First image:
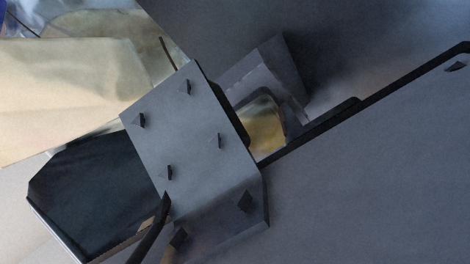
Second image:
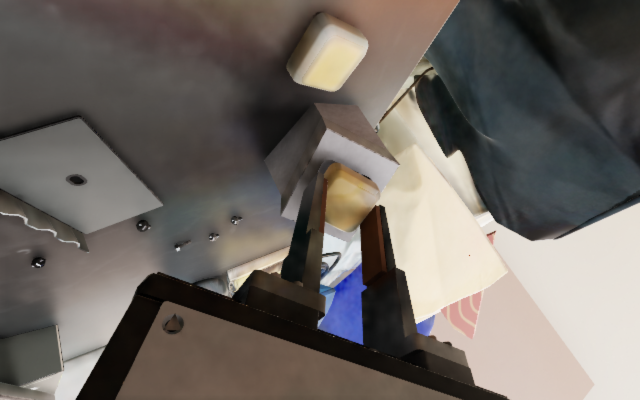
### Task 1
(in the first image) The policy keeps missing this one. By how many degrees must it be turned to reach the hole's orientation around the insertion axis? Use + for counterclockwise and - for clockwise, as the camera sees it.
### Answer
4°
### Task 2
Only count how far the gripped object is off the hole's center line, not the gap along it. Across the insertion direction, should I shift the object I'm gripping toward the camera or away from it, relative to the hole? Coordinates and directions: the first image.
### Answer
I should shift it toward the camera.
